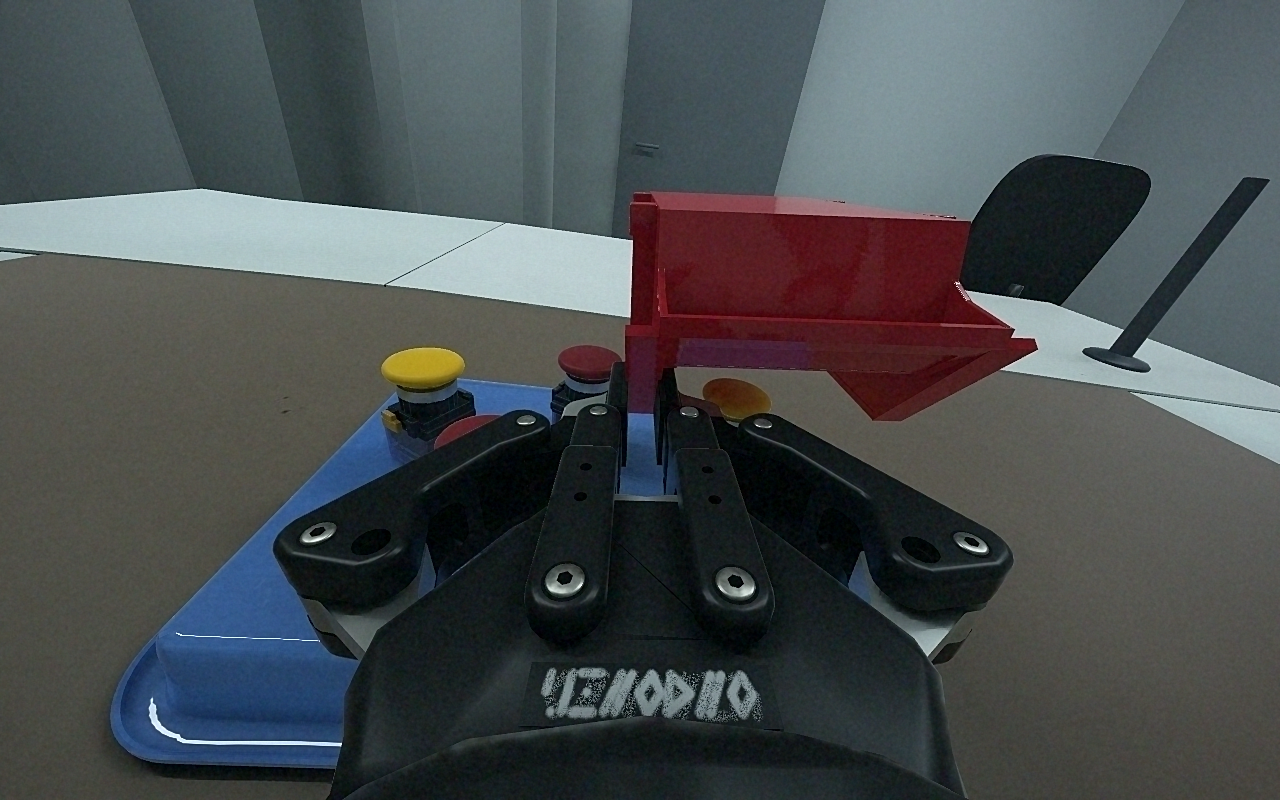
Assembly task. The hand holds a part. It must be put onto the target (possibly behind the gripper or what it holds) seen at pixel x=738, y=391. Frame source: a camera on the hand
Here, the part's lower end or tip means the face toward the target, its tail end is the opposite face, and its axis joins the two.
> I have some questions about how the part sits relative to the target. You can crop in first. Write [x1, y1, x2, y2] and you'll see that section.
[550, 0, 980, 430]
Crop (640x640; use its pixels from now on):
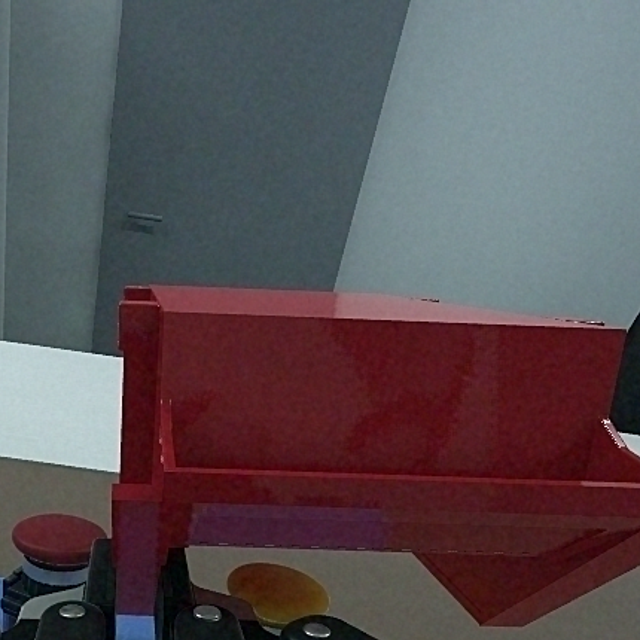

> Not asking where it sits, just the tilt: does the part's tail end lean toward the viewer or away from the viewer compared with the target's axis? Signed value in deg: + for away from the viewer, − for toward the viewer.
0

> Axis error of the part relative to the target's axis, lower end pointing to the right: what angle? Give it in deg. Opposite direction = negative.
6

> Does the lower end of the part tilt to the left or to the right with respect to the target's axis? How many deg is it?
6° right
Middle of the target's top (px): [280, 582]
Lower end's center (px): [268, 523]
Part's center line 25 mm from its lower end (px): [278, 457]
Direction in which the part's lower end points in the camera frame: [-0.04, 0.88, 0.48]

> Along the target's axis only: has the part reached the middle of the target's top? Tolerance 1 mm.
No
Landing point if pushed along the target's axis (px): [255, 576]
